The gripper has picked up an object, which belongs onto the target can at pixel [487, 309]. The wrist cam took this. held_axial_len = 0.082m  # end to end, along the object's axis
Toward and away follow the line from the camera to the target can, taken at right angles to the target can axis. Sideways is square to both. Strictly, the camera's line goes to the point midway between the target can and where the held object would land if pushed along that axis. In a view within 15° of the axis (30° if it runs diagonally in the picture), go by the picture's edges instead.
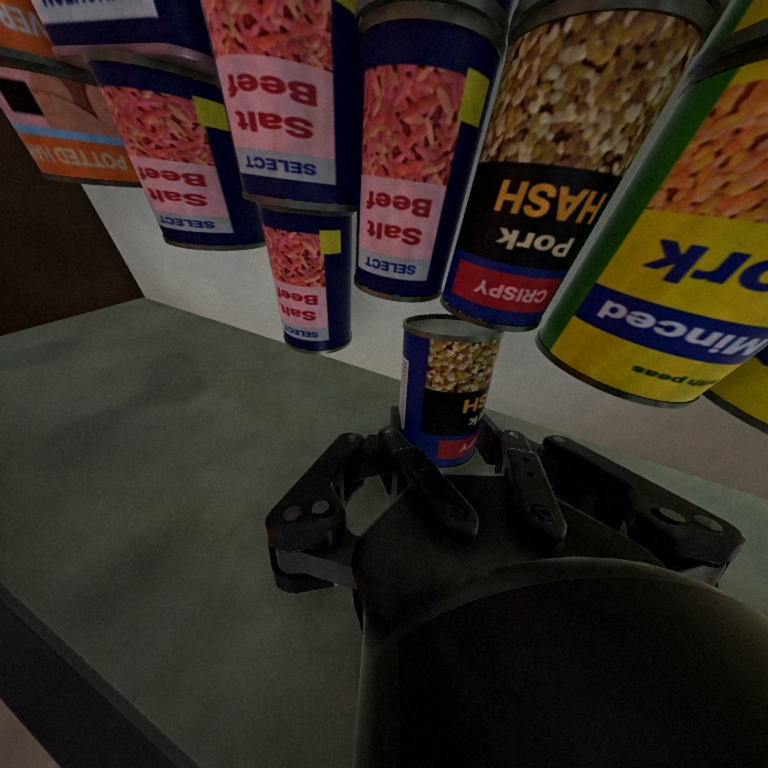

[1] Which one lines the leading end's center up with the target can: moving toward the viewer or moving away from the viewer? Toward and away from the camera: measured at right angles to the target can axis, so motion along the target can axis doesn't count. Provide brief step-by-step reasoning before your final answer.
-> Leading end at (452, 322), target can at (487, 309)
Gap along the axis ≈ 6.5 mm
Pushed straight on, it lands at (455, 311)
Its miss has a component of 9.9 px toward the viewer
Scale that way ≈ 0.67 px/mm
Offset = 9.9 / 0.67 = 14.8 mm
Answer: away
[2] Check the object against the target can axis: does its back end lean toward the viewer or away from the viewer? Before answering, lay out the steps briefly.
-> Leading end at (452, 322)
50 mm back along its center line: (440, 402)
If it were straight, that would be at (431, 391)
The difference has a component of 9.1 px toward the viewer
At about 0.99 px/mm, that's 9.1 / 0.99 = 9.2 mm
Its back end leans asin(9.2 / 50) = 11° that way, so its leading end points away from the viewer
Answer: toward
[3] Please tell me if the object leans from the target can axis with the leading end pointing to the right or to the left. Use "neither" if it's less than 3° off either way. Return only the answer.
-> left
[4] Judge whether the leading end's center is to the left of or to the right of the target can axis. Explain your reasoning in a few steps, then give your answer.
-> Leading end at (452, 322), target can at (487, 309)
Gap along the axis ≈ 6.5 mm
Pushed straight on, it lands at (455, 311)
Its miss has a component of 29.6 px to the left
Scale that way ≈ 1.93 px/mm
Offset = 29.6 / 1.93 = 15.3 mm
Answer: left
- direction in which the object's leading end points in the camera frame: [0.02, -0.89, -0.45]
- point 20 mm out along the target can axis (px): (475, 340)
